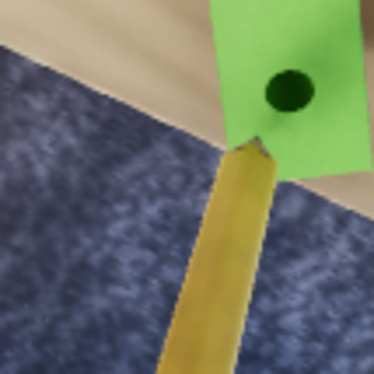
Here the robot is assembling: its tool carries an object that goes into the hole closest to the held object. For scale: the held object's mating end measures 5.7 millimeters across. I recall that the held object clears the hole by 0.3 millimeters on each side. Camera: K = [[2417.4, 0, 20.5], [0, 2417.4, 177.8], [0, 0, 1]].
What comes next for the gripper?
Tilt the object's rear end 6 deg to the right and 17 deg away from the viewer, pivoting on its leading end. Move the object 4.9 mm to the right and 5.6 mm toward the viewer. Then slide it straight in.

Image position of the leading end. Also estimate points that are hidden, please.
(257, 137)

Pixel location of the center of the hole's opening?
(289, 91)

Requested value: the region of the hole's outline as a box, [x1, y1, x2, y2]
[264, 69, 314, 113]

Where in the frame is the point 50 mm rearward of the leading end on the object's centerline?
(224, 262)

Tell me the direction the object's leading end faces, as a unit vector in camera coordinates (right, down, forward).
[0.16, -0.29, 0.94]

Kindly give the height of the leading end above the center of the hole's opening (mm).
0.9 mm

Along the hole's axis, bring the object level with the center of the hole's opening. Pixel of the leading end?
(256, 134)
